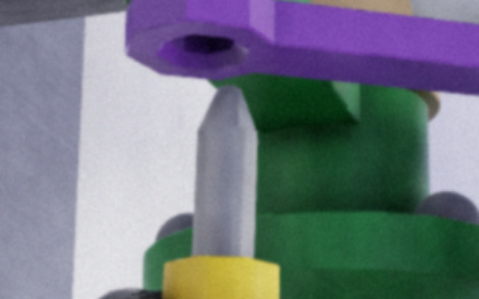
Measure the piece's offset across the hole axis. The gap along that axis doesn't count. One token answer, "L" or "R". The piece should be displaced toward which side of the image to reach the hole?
L

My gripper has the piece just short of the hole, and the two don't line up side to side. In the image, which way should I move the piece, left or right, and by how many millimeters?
Left, 3.3 mm

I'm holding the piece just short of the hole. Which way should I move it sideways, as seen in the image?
Left.

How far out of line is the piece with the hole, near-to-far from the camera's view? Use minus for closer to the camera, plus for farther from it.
-2.1 mm

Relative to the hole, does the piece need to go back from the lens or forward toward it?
Back from the lens, 2.1 mm.

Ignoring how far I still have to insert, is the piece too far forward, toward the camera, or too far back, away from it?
It's too far forward.
